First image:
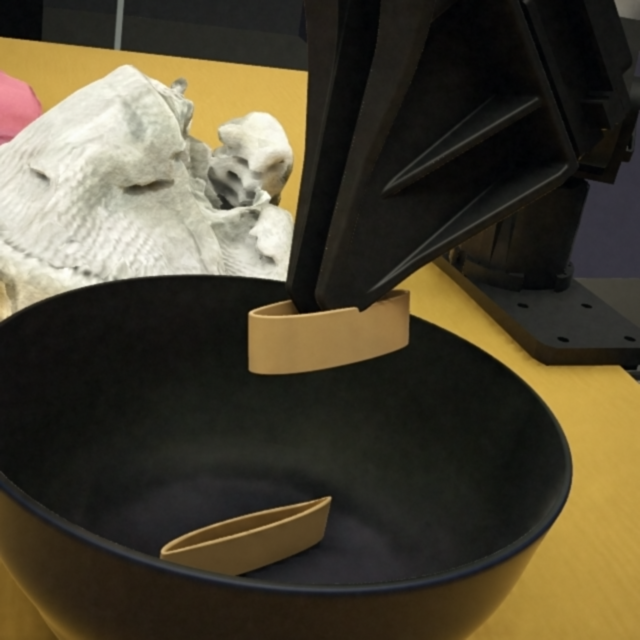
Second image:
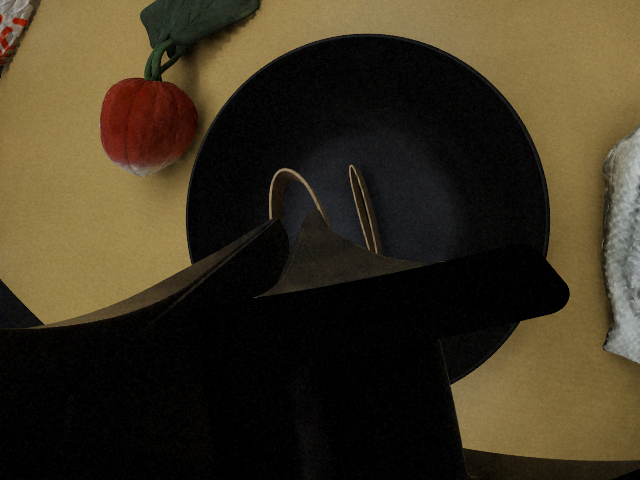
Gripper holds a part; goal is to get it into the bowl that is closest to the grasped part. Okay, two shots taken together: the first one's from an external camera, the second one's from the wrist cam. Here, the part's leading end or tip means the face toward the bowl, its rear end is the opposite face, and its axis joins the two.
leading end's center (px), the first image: (330, 357)
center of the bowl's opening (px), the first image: (273, 392)
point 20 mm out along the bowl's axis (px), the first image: (283, 328)
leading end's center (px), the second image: (309, 244)
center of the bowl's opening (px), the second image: (342, 215)
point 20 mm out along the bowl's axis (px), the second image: (327, 213)
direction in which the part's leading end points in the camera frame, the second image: [0.13, 0.02, 0.99]
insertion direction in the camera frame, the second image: [0.34, -0.04, 0.94]
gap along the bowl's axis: 0.015 m
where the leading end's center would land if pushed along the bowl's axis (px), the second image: (322, 242)
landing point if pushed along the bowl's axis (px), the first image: (321, 405)
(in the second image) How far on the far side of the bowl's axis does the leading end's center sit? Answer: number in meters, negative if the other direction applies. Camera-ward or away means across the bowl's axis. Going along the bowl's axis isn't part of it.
0.009
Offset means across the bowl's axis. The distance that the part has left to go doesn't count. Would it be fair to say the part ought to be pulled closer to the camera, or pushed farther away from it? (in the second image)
pulled
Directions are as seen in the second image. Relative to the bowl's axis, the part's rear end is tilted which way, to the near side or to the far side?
near side
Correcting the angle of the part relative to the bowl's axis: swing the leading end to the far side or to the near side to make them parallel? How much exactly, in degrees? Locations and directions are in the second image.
12° to the near side
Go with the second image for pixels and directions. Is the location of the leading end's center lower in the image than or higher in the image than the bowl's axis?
lower
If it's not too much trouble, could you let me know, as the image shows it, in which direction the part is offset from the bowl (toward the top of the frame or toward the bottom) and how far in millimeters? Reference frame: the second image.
Toward the bottom of the frame, 11 mm
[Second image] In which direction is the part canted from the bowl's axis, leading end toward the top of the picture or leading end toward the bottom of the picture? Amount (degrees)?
3° down
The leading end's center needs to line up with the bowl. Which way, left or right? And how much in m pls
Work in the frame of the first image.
0.014 m left
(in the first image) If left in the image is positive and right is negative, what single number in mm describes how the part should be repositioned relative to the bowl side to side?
+14 mm
